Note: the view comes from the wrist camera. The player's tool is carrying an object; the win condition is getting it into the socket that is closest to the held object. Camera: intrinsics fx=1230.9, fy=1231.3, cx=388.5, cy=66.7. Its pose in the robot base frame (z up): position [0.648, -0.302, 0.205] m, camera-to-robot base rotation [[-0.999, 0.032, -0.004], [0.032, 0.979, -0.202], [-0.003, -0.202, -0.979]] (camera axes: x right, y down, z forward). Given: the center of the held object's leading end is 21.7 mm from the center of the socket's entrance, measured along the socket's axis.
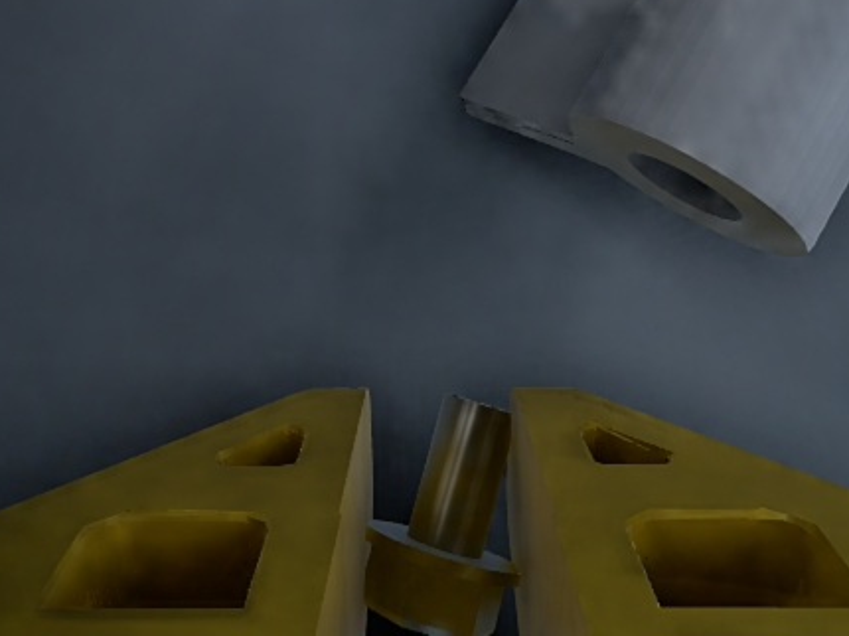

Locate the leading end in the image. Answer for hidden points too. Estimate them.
[481, 403]
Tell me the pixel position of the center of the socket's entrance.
[683, 186]
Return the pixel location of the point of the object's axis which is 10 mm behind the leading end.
[447, 532]
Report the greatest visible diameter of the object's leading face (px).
77
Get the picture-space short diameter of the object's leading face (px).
1
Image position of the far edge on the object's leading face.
[482, 403]
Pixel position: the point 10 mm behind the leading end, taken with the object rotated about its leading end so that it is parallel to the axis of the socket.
[414, 516]
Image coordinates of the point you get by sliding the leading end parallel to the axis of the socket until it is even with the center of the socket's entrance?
[617, 171]
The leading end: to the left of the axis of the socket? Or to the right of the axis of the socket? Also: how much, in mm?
4.9 mm left
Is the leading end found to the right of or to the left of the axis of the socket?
left
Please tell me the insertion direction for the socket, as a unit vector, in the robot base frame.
[-0.56, -0.83, 0.00]
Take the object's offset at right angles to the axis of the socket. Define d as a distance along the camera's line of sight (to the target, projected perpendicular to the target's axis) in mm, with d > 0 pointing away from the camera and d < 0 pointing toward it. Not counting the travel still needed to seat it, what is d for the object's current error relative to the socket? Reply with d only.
7.5
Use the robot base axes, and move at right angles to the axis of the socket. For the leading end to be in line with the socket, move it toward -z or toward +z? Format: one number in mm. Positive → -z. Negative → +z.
-8.0
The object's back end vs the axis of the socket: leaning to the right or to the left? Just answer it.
right
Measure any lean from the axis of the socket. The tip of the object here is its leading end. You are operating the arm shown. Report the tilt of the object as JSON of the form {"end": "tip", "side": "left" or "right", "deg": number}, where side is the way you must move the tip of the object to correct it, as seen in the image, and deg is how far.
{"end": "tip", "side": "right", "deg": 15.9}
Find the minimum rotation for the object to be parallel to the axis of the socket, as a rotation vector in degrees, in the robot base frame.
[-1, 1, -16]
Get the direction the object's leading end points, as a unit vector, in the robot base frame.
[-0.31, -0.95, -0.03]
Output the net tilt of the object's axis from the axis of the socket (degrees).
15.9
